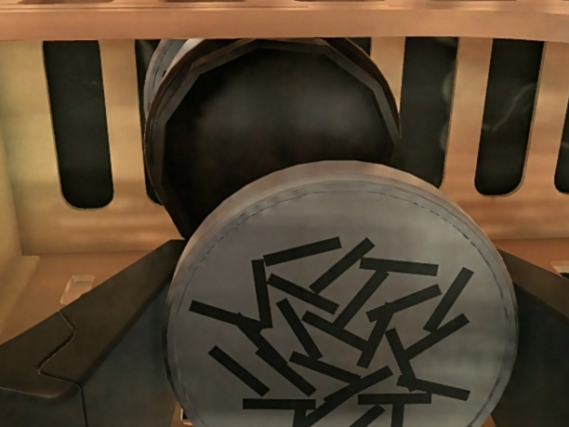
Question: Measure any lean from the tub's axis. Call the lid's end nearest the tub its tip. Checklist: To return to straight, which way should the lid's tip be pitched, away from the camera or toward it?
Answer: The tip should be pitched 7° toward the camera.

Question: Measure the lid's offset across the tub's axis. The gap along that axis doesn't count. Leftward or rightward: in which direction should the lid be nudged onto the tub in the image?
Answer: Leftward

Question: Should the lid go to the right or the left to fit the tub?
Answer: It should go to the left.

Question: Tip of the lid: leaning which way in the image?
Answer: Right

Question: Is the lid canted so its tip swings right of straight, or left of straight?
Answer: Right

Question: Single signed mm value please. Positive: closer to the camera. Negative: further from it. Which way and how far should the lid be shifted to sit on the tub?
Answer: 17

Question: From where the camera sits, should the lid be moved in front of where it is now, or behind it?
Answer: in front
